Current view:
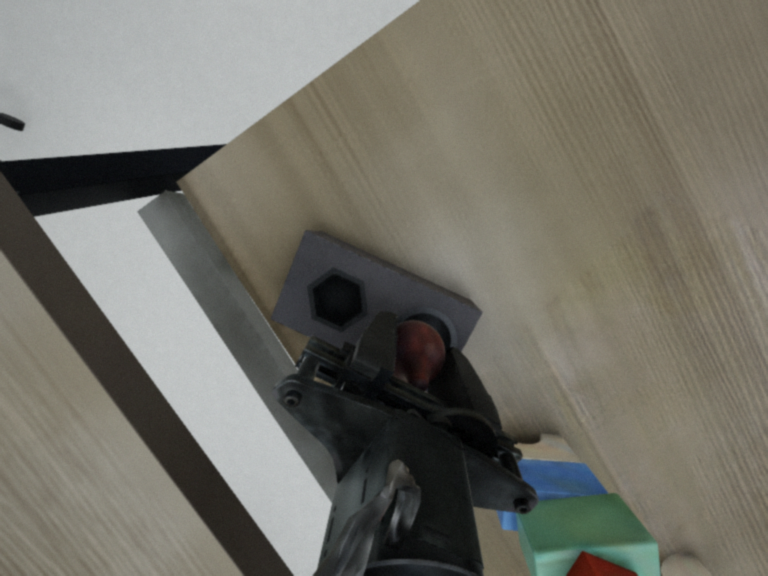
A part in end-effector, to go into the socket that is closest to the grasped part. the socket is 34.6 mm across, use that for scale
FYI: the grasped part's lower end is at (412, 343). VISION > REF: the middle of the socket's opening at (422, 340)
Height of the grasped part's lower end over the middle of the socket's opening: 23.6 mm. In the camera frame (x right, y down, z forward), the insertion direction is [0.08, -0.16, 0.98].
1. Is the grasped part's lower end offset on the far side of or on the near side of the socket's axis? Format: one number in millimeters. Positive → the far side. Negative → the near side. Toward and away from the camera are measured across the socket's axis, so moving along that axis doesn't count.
-6.5
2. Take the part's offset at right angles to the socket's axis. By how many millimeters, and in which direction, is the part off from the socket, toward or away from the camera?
6.5 mm toward the camera
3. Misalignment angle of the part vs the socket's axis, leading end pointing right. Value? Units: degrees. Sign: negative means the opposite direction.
-3
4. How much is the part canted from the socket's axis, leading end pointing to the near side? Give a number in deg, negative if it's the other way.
8
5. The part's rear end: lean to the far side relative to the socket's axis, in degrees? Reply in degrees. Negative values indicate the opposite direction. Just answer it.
8
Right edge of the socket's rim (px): (450, 338)
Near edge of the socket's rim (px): (420, 313)
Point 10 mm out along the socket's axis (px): (423, 345)
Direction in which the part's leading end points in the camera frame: [0.02, -0.30, 0.95]
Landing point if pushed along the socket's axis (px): (412, 330)
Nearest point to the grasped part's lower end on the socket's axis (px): (424, 354)
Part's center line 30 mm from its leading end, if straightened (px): (412, 366)
